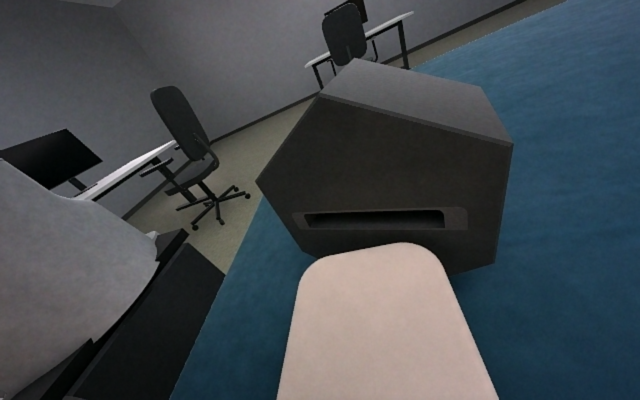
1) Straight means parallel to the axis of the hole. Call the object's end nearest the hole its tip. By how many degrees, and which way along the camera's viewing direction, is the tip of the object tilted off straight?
8° away from the camera
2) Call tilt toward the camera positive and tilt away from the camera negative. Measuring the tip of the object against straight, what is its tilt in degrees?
-8°
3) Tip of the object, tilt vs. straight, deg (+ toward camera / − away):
-8°
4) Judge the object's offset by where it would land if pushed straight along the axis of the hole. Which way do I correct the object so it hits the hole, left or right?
left
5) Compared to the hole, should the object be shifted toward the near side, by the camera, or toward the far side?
Toward the near side, 11.2 mm.
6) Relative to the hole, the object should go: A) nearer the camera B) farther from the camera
A
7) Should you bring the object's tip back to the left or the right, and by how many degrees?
The right, 13°
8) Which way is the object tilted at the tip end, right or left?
Left
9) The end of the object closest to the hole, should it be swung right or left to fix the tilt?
It should be swung right.
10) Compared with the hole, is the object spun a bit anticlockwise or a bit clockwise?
anticlockwise
